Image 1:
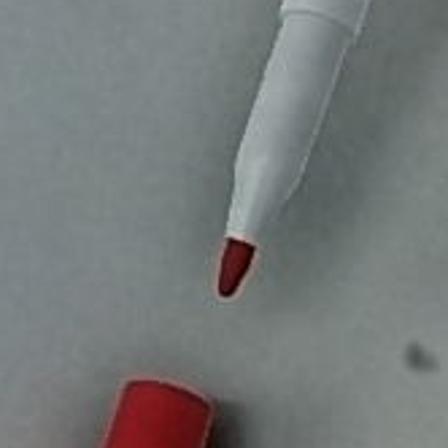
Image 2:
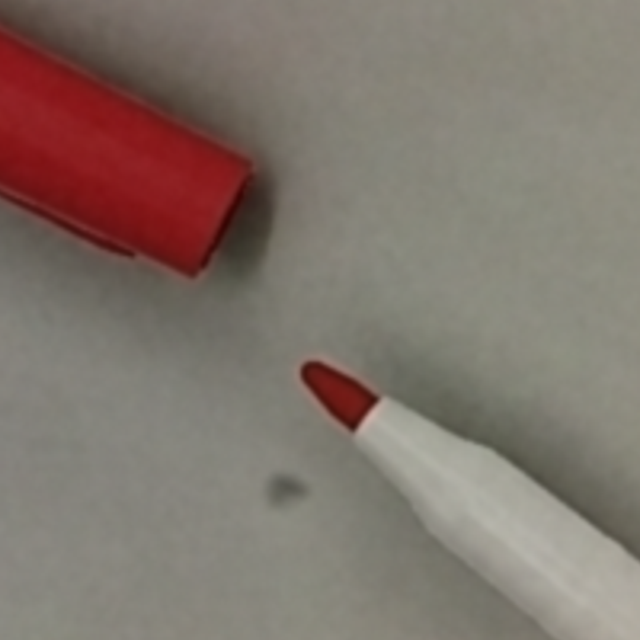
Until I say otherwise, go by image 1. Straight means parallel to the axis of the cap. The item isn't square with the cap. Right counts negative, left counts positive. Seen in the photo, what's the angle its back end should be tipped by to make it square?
3°
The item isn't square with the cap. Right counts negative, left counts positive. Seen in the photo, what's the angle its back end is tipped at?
-3°
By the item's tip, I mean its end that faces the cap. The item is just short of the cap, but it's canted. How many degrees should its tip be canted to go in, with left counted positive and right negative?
-3°
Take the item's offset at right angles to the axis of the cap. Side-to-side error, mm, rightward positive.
2.8 mm
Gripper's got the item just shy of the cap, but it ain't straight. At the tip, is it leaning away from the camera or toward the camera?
Away
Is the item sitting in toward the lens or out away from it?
in
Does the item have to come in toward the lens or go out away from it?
out
